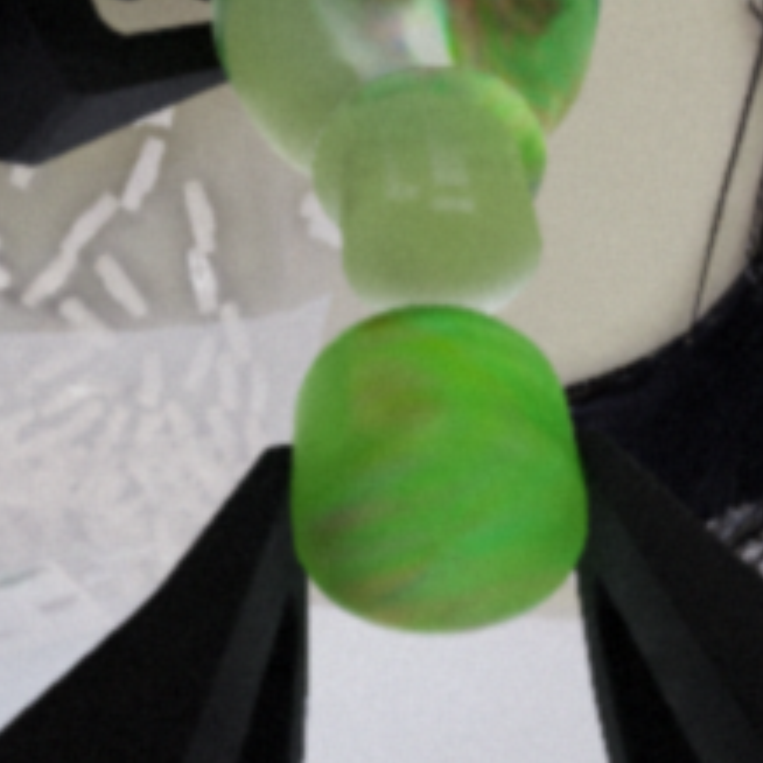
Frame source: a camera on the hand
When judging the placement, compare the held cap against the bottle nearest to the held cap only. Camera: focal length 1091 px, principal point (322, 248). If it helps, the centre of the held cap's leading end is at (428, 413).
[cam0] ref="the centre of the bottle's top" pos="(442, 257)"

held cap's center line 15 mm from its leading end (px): (436, 508)
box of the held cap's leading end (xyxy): [294, 301, 563, 512]
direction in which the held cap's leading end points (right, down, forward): [0.03, -0.50, 0.87]
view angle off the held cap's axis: 39°
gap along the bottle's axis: 18.9 mm
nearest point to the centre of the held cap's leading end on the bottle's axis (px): (458, 374)
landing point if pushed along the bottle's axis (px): (415, 296)
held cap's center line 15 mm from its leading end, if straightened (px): (440, 528)
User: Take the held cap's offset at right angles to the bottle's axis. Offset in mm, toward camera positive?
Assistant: -6.0 mm
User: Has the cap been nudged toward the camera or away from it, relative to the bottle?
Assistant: Away from it
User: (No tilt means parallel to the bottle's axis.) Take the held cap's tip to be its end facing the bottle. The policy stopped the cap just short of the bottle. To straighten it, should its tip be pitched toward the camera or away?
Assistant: Its tip should be pitched toward the camera.
